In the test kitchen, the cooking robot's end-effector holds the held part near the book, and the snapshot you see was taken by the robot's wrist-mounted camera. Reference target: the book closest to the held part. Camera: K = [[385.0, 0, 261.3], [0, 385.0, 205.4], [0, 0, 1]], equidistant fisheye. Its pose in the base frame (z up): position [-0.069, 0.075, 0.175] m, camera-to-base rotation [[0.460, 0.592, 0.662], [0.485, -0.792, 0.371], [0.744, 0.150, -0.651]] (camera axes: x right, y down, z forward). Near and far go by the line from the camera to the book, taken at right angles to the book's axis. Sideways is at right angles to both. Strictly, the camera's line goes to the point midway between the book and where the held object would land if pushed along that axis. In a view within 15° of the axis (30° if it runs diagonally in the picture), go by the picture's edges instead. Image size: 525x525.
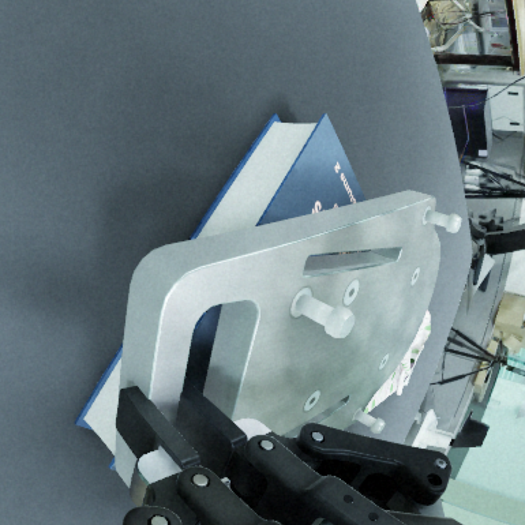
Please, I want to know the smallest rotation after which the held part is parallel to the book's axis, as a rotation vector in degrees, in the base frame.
[-6, -2, 0]
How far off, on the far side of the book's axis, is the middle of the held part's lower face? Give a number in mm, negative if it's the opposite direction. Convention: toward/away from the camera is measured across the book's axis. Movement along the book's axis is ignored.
-13.0
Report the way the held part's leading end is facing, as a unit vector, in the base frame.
[-0.03, 0.11, -0.99]
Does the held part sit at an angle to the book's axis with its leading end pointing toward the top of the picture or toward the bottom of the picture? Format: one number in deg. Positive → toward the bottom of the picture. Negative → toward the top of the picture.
-6.7
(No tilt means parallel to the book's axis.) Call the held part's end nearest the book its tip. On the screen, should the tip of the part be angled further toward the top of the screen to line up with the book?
No
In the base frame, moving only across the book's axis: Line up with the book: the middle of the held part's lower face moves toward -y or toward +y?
-y
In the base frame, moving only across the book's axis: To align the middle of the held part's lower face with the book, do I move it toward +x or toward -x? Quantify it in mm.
15.0 mm +x
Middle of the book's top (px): [299, 337]
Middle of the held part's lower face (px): [329, 328]
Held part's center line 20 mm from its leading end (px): [355, 342]
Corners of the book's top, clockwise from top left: [326, 112], [391, 257], [274, 484], [109, 470]
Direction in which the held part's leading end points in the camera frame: [-0.70, -0.26, 0.67]
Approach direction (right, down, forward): [-0.74, -0.15, 0.65]
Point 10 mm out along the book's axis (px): [311, 342]
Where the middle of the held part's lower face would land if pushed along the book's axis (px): [297, 316]
